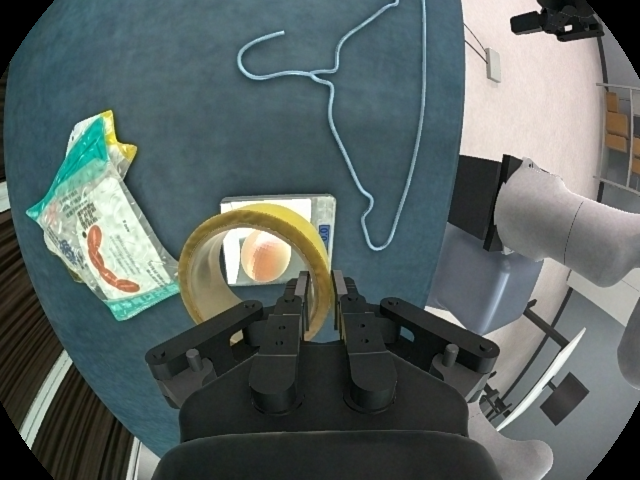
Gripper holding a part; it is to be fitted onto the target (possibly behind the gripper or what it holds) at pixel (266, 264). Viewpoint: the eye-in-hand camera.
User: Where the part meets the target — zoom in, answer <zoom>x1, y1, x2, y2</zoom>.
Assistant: <zoom>170, 170, 350, 350</zoom>
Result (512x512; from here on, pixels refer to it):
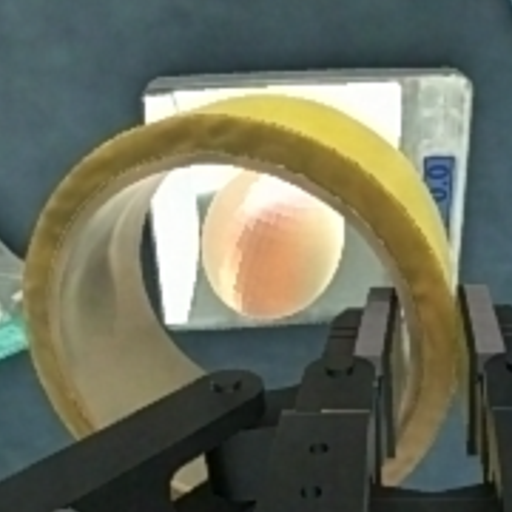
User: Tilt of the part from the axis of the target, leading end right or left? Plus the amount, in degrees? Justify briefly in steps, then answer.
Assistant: Leading end at (271, 272)
50 mm back along its center line: (225, 346)
If it were straight, that would be at (276, 375)
The difference has a component of 48.6 px left
At about 4.46 px/mm, that's 48.6 / 4.46 = 10.9 mm
Its back end leans asin(10.9 / 50) = 13° that way, so its leading end points right
=> right, 13 degrees
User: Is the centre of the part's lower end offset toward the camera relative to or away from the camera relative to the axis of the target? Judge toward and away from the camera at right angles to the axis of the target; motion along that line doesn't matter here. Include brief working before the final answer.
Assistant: Leading end at (271, 272), target at (274, 269)
Gap along the axis ≈ 22.8 mm
Pushed straight on, it lands at (270, 238)
Its miss has a component of 31.4 px toward the camera
Scale that way ≈ 2.81 px/mm
Offset = 31.4 / 2.81 = 11.2 mm
=> toward
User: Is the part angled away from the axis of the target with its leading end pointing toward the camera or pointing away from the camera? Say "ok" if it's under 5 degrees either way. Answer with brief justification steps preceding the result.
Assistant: Leading end at (271, 272)
50 mm back along its center line: (225, 346)
If it were straight, that would be at (276, 375)
The difference has a component of 27.1 px toward the camera
At about 3.67 px/mm, that's 27.1 / 3.67 = 7.4 mm
Its back end leans asin(7.4 / 50) = 9° that way, so its leading end points away from the camera
=> away
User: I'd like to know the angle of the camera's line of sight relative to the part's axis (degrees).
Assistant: 23 degrees
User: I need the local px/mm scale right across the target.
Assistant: 3.1
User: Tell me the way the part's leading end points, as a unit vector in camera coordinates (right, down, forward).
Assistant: [0.00, -0.23, 0.97]
